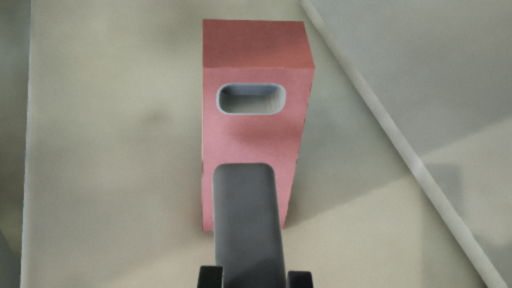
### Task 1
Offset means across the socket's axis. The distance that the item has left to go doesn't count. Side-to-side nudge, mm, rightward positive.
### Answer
5.7 mm
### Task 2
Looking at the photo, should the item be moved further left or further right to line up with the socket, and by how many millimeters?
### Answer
Further right, 5.7 mm
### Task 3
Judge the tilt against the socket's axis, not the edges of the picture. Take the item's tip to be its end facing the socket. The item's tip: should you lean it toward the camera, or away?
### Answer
away
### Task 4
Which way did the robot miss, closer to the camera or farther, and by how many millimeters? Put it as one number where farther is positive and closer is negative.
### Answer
+17.6 mm
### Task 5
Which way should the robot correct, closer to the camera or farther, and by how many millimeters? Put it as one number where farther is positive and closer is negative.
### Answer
-17.6 mm
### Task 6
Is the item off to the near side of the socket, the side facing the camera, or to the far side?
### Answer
far
